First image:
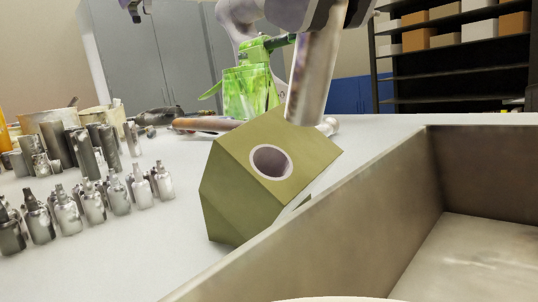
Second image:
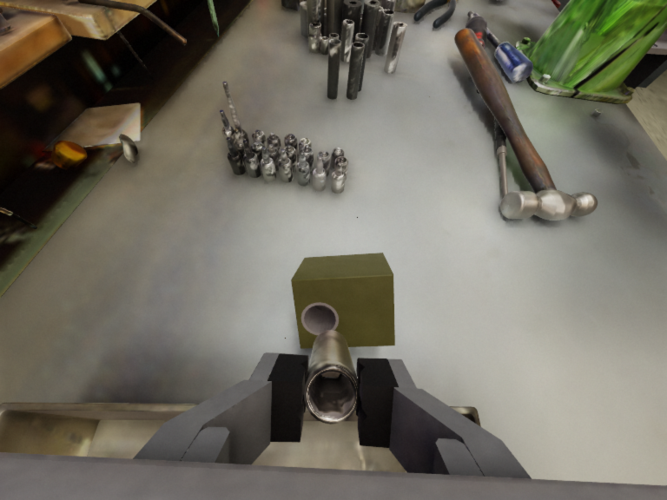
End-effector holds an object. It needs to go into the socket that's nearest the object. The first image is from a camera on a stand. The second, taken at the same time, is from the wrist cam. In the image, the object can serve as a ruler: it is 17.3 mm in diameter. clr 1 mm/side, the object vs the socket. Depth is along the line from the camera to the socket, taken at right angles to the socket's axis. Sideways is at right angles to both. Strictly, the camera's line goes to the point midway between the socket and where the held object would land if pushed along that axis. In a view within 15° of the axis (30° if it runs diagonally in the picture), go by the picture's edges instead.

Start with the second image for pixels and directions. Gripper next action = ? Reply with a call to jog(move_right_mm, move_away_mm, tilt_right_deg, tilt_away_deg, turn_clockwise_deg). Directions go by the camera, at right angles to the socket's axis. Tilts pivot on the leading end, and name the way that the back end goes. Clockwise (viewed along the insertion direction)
jog(-8.1, 1.4, -1, 22, 0)
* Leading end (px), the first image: [302, 119]
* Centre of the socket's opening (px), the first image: [271, 161]
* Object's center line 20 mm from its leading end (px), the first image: [310, 75]
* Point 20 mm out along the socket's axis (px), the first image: [286, 134]
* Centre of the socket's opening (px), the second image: [319, 319]
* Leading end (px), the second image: [330, 347]
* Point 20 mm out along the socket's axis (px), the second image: [315, 339]
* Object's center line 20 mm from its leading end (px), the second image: [330, 360]
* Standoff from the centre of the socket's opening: 25.7 mm
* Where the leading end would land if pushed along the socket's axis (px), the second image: [333, 319]
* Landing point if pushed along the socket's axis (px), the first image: [282, 155]
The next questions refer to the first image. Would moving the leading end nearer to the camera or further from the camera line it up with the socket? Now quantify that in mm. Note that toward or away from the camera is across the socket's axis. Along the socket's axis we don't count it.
Nearer, 7.7 mm
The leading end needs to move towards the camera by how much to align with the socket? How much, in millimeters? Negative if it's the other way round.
7.7
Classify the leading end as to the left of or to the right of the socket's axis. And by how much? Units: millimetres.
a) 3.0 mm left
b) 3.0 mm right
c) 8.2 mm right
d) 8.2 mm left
b
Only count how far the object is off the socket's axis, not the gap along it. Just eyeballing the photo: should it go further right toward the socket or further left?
It should go further left.
